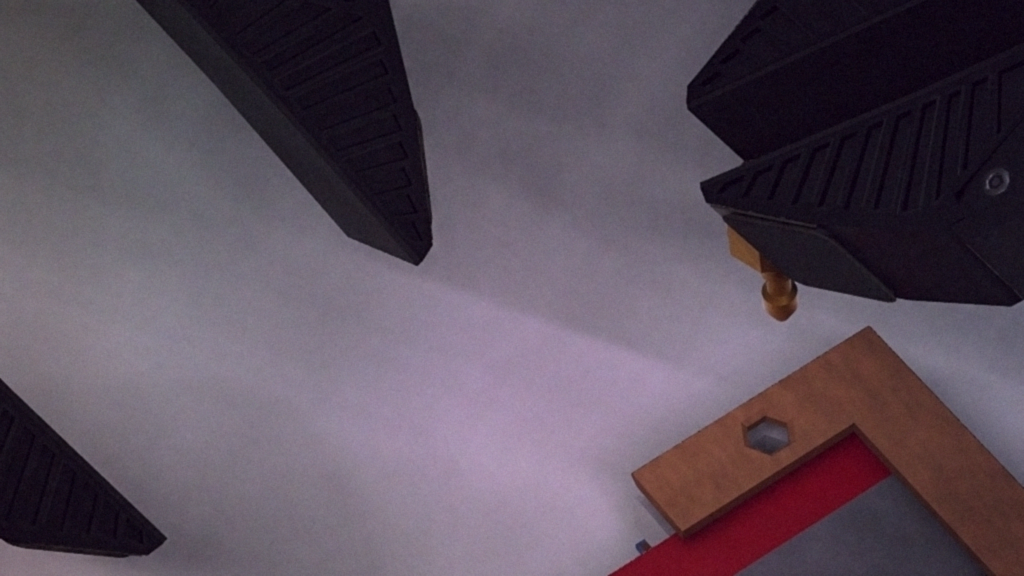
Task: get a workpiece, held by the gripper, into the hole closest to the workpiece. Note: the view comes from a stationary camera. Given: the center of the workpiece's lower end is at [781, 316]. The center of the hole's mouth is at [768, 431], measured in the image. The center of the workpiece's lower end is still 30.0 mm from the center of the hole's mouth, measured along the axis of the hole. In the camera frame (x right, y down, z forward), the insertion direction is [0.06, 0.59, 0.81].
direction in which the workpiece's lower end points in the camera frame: [0.11, 0.55, 0.83]
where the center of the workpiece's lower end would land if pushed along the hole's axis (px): [781, 415]
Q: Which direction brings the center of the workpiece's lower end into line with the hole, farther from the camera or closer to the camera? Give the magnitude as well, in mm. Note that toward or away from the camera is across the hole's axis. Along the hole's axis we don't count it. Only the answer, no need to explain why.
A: closer, 3 mm
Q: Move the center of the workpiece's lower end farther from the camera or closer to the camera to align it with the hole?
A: closer
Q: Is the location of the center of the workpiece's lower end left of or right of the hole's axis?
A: right
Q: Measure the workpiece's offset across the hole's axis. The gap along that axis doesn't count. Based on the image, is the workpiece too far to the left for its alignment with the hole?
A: No
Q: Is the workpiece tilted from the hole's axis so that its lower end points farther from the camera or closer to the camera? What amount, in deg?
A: farther, 2 degrees
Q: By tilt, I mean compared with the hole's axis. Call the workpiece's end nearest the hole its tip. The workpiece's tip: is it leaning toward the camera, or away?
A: away
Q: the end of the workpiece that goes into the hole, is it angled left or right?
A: right
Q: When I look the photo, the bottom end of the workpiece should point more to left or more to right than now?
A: left
